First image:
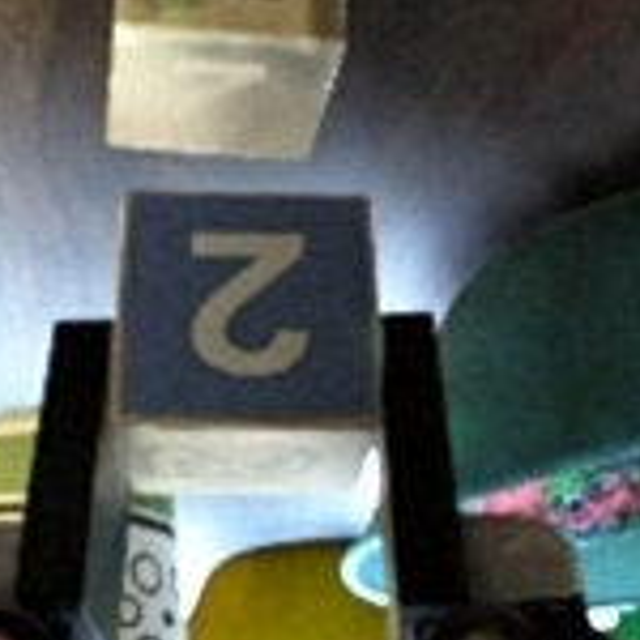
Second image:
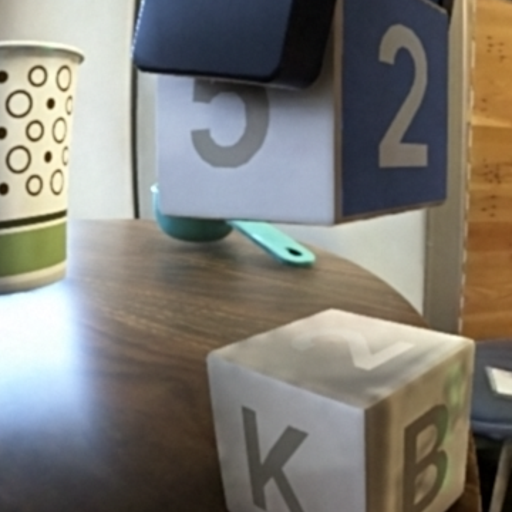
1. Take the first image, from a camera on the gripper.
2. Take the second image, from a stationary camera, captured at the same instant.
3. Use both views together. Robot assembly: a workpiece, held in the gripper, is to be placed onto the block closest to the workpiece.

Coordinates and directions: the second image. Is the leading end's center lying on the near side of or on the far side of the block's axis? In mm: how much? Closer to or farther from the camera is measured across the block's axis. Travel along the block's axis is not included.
0.7 mm to the near side
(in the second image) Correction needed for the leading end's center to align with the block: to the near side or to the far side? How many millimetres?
0.7 mm to the far side
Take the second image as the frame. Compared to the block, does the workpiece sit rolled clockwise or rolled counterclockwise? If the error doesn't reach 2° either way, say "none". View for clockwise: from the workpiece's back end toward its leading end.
Counterclockwise
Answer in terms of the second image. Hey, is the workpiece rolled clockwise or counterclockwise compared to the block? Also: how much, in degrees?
5° counterclockwise
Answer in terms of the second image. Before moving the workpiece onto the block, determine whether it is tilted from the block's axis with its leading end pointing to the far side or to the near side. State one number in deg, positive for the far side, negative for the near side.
0
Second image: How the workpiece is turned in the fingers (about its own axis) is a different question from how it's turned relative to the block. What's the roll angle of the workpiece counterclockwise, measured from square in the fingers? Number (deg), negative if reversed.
-7
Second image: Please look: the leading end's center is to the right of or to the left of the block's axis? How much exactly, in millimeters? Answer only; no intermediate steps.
4.9 mm left
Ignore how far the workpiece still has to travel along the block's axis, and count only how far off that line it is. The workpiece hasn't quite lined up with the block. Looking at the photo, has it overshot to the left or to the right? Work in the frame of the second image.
It has overshot to the left.
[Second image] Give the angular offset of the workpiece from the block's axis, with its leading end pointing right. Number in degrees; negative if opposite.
0
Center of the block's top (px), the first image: [219, 99]
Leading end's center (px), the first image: [243, 245]
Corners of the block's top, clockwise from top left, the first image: [113, 23], [348, 42], [309, 163], [105, 148]
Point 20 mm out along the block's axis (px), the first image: [217, 230]
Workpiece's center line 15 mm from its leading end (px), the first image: [244, 353]
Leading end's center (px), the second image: [307, 209]
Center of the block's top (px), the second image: [344, 345]
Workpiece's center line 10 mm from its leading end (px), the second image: [306, 136]
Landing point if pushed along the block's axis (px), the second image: [310, 347]
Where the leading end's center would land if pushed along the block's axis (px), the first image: [243, 115]
